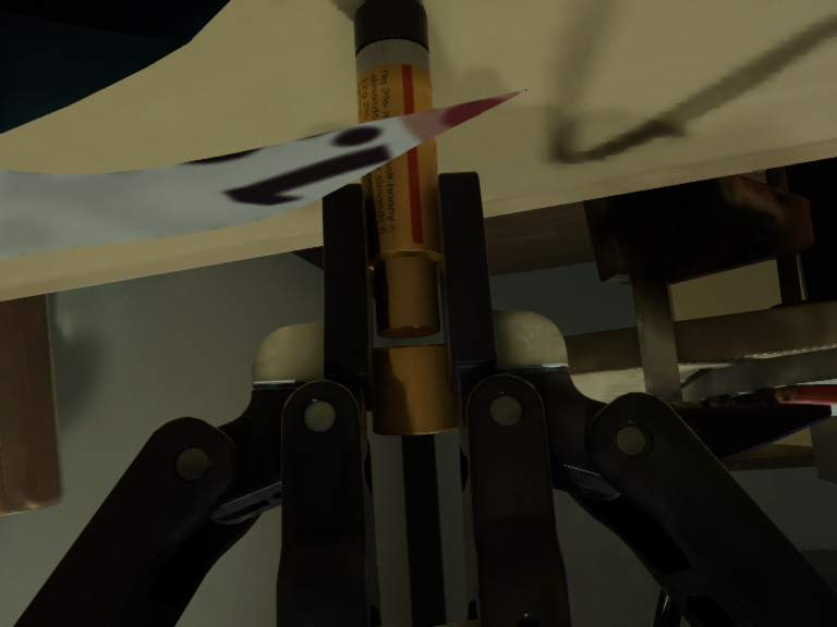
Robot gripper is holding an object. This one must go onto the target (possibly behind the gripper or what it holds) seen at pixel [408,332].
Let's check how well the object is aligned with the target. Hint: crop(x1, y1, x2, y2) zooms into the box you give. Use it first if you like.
crop(330, 310, 500, 480)
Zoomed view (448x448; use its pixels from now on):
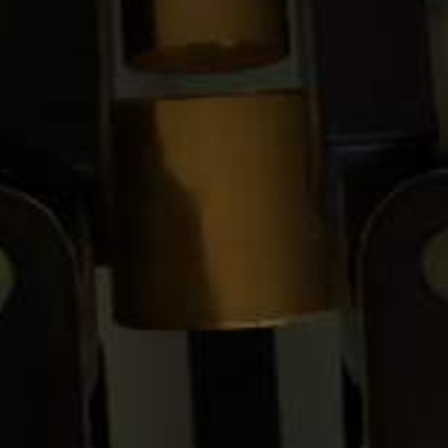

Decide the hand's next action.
Tilt the object's back end 9° toward the viewer, pivoting on its leading end. Then guide it straight on.
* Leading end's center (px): (211, 94)
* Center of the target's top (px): (207, 59)
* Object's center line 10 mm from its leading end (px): (219, 240)
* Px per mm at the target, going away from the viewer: 2.8
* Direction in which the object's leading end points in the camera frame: [-0.06, -1.00, 0.06]
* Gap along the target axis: 3 mm
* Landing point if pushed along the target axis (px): (209, 58)
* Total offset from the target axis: 0 mm
